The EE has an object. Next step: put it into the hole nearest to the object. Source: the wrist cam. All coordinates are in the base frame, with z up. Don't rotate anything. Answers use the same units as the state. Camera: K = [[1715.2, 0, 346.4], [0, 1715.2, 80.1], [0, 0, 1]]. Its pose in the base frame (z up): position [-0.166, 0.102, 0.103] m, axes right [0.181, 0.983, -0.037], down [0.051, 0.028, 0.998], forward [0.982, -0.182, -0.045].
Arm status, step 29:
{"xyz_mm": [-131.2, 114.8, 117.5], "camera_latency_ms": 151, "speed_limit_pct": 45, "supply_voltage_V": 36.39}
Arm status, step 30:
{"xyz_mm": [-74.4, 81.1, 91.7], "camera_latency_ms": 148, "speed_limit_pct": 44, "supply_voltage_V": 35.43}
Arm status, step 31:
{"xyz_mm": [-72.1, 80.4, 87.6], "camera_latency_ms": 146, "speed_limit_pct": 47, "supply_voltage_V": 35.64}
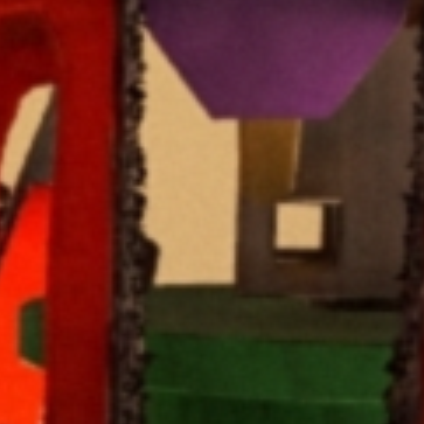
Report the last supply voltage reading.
35.64 V
